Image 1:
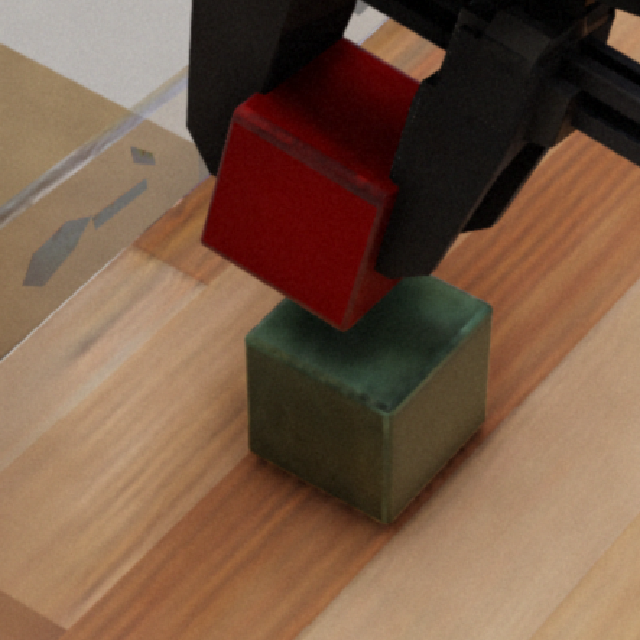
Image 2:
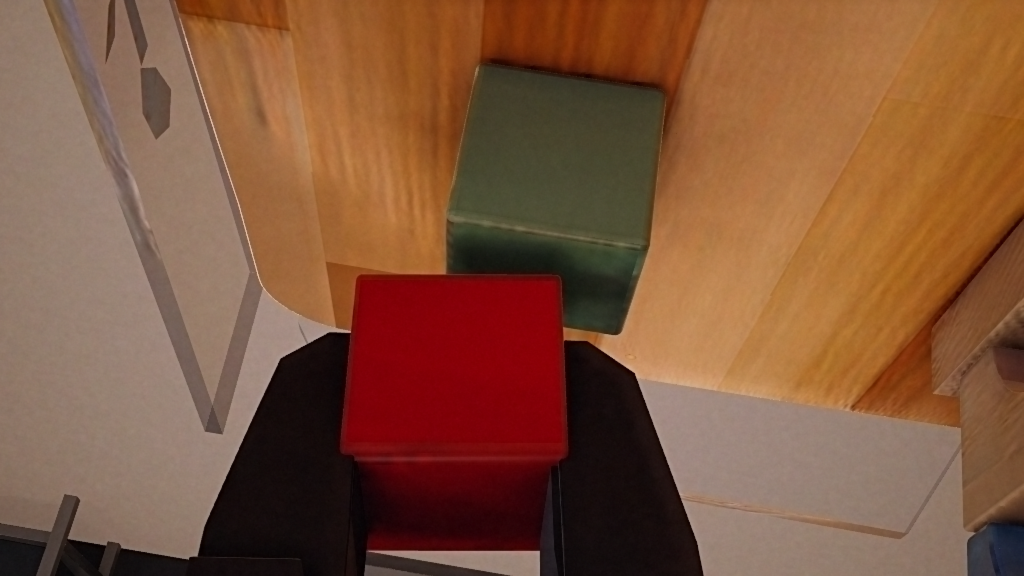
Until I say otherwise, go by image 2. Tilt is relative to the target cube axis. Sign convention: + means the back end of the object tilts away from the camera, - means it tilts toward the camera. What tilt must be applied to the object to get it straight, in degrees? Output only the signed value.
+9.1
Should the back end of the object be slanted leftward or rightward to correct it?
It should be slanted leftward.
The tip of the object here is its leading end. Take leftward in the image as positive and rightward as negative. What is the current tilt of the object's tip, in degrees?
8.3°
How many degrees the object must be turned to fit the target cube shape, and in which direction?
2.3° clockwise
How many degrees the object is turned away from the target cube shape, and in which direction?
2.3° counterclockwise
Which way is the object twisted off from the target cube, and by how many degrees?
Counterclockwise, 2.3°
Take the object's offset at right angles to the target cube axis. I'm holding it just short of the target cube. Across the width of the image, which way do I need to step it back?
To the right.
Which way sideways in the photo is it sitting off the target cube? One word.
left
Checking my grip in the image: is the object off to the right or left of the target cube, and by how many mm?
Left, 10.4 mm
